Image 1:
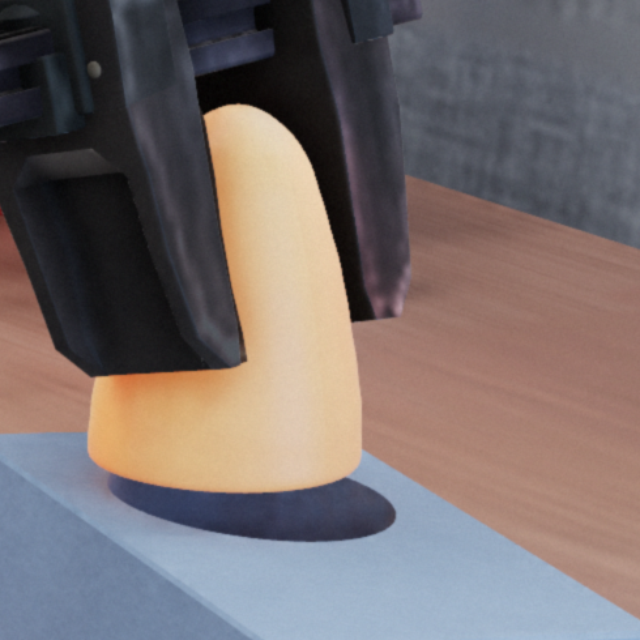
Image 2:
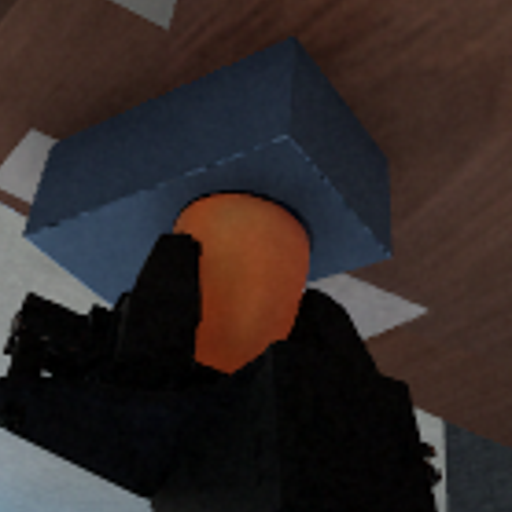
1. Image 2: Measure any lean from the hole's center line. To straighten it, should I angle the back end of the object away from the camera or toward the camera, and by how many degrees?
Away from the camera, 5 degrees

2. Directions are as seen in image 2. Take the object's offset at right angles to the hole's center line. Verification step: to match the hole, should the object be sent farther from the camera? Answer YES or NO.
YES
